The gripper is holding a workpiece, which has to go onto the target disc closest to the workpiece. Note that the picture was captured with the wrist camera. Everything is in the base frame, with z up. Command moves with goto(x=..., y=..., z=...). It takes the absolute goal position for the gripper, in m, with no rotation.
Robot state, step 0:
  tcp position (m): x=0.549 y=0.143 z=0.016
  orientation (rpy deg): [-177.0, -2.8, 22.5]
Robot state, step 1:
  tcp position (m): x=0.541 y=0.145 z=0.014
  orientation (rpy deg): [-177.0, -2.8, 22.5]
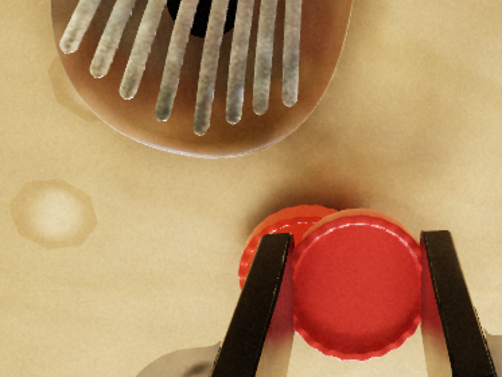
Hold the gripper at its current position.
goto(x=0.541, y=0.145, z=0.014)
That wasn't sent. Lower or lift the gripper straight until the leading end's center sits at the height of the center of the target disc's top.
goto(x=0.541, y=0.145, z=0.007)
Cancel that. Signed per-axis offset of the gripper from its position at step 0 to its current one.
x=-0.008 y=0.002 z=-0.002
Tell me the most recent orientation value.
[-177.0, -2.8, 22.5]
